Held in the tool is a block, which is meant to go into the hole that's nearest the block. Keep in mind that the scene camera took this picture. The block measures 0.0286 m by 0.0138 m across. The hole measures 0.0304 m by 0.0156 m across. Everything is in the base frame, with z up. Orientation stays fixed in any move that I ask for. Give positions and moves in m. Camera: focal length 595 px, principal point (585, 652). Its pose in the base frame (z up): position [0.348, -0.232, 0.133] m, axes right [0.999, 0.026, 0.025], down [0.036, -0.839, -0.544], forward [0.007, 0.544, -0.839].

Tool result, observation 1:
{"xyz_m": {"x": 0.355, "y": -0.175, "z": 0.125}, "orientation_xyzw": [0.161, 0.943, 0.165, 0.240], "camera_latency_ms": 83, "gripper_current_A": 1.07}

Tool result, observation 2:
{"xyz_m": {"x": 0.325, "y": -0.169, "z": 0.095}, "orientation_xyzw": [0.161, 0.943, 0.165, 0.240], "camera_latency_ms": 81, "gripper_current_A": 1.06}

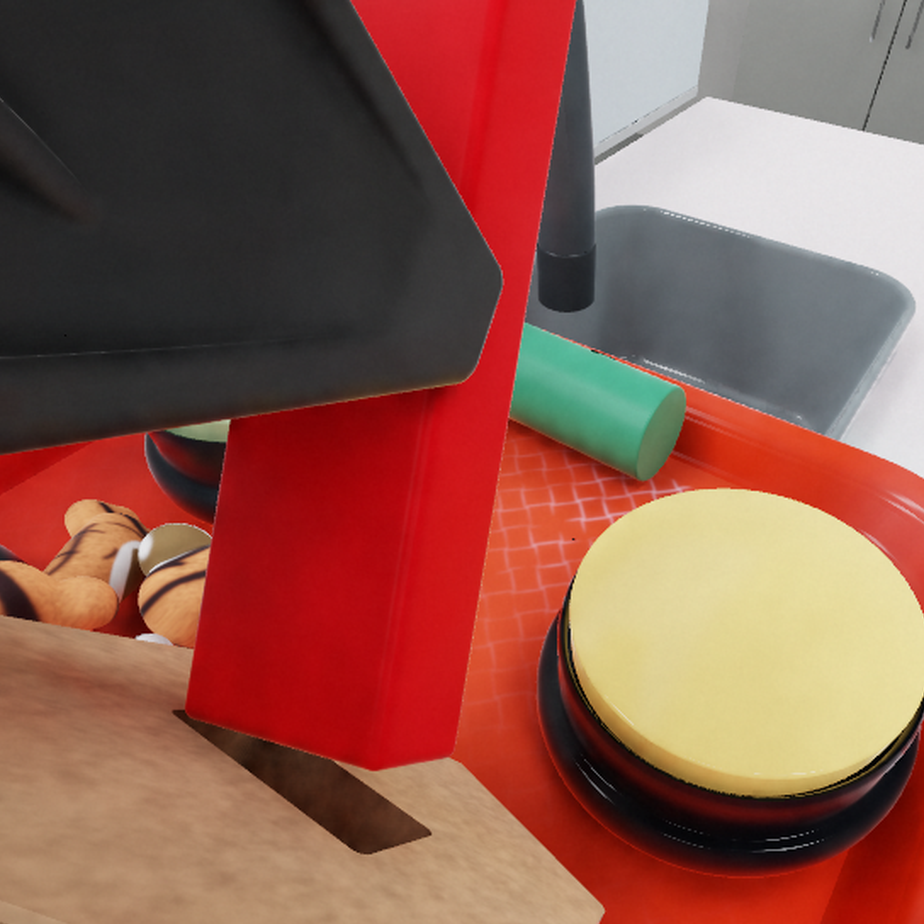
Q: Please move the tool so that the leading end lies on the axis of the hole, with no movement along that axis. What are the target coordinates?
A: {"x": 0.325, "y": -0.167, "z": 0.092}
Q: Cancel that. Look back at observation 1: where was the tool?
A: {"x": 0.355, "y": -0.175, "z": 0.125}
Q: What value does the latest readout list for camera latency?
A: 81 ms
